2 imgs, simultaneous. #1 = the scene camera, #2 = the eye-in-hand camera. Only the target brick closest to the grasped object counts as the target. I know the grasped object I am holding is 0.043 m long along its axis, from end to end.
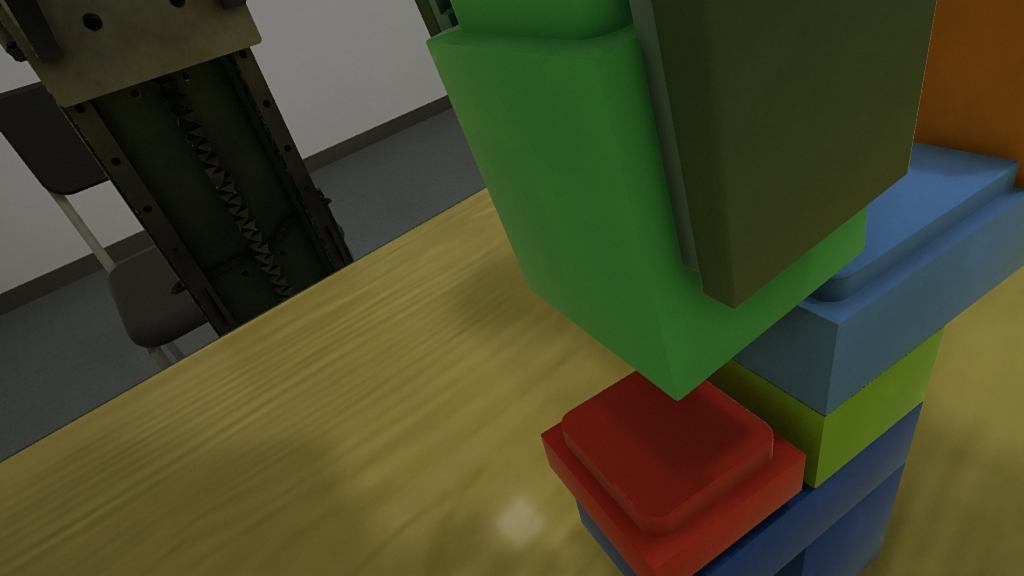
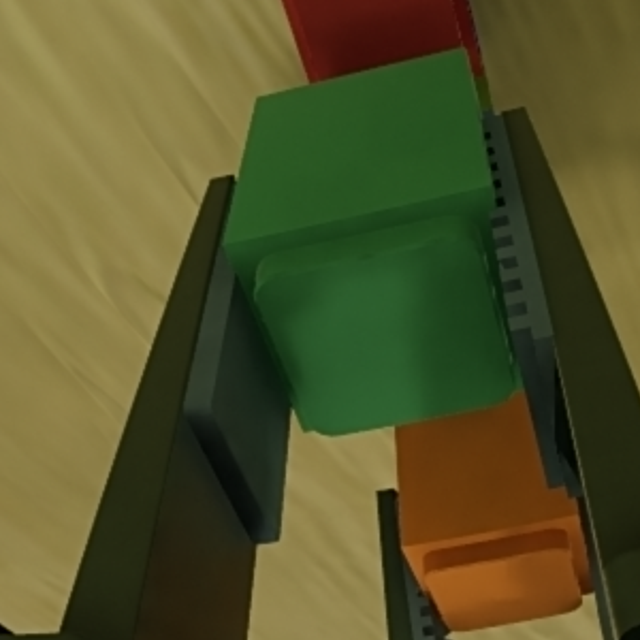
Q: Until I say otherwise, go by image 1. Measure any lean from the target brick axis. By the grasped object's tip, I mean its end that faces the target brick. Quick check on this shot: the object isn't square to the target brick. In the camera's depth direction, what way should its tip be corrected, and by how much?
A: Toward the camera, 4.8°
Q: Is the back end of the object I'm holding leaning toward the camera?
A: Yes.
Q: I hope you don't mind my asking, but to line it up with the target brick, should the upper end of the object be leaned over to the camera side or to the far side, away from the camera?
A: Far side
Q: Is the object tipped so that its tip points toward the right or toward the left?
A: Its tip points toward the right.
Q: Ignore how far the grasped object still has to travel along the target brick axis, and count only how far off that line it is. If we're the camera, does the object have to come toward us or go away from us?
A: toward us
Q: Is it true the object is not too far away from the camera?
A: No
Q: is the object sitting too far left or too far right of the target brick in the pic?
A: too far right
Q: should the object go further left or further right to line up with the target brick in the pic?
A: further left
